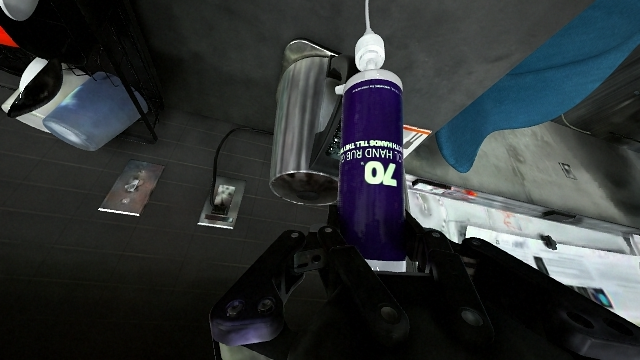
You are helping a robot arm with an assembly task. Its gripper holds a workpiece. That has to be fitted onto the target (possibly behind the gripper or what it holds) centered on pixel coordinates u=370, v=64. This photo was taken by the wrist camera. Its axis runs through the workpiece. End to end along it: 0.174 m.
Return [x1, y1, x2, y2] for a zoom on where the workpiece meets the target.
[280, 0, 460, 180]
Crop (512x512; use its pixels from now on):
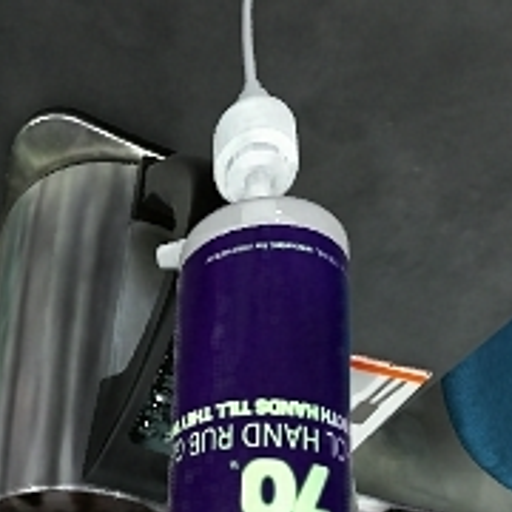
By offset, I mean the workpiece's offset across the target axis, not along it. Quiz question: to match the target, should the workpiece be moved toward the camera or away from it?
Away from it
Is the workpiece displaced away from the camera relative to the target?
No
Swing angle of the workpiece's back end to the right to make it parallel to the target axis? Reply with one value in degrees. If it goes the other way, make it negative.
4
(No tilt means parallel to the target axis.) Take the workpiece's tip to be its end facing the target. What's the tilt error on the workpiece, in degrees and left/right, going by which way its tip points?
4° right
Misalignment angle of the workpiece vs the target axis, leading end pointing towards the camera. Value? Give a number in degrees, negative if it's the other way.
14
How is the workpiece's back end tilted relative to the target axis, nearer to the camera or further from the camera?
Further
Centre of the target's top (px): [256, 182]
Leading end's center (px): [261, 248]
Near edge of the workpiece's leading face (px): [255, 192]
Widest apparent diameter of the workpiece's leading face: 159 px
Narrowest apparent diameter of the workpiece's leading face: 101 px
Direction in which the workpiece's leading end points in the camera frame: [0.07, -0.97, 0.24]
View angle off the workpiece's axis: 53 deg
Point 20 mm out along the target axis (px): [259, 222]
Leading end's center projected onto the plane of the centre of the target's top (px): [256, 177]
